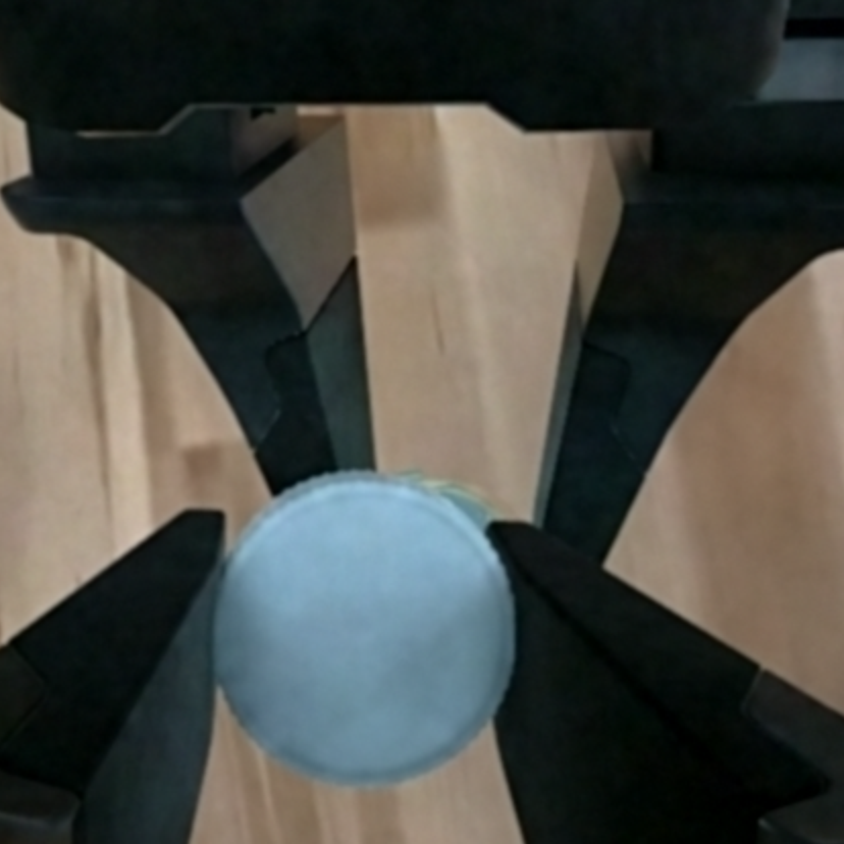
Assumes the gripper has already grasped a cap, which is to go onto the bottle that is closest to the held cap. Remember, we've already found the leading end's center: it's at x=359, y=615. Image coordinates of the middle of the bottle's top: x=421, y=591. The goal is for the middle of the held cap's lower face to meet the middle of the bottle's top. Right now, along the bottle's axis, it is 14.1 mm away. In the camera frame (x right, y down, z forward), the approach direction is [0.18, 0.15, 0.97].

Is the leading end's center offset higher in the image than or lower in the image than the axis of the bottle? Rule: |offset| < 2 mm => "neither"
neither
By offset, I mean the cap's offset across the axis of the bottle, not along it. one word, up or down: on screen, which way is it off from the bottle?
down
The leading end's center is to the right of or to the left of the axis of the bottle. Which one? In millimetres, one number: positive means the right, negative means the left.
-4.4
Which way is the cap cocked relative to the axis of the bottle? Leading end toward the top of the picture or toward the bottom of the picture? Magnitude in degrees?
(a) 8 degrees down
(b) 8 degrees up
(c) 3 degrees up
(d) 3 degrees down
b
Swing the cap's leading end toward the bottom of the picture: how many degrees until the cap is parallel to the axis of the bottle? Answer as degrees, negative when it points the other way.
+8
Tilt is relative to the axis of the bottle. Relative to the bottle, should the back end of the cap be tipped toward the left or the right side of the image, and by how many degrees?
Toward the left side, 12 degrees
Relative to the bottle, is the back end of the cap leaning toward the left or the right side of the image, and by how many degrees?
Toward the right side, 12 degrees
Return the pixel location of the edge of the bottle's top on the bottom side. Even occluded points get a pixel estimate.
x=423, y=708
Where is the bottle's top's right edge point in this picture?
x=536, y=593
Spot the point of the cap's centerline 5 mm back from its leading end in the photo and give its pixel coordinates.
x=363, y=630
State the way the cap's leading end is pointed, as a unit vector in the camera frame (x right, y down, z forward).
[-0.03, 0.01, 1.00]
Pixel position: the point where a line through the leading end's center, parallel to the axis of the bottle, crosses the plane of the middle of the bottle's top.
x=378, y=600
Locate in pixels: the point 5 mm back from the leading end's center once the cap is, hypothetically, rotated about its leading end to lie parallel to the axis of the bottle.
x=351, y=621
